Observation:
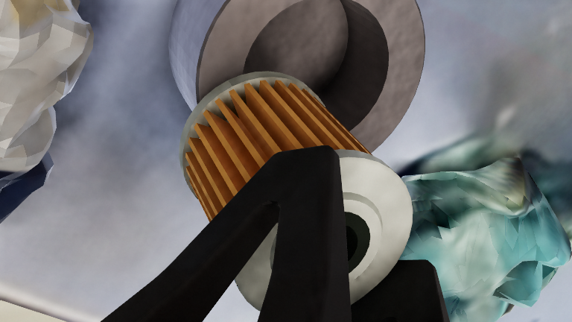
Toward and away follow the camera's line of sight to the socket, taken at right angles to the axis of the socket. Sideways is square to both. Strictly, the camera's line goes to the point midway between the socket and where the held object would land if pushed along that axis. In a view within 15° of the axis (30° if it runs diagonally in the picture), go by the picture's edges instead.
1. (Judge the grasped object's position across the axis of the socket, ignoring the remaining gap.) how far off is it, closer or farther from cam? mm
farther, 1.2 mm
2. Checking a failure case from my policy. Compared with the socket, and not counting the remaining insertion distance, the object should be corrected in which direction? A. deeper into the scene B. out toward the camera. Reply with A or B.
B
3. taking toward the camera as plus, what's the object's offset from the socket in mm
-1.2 mm
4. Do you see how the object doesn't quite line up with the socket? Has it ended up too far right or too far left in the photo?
It's ended up too far left.
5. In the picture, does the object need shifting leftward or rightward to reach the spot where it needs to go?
It needs shifting rightward.
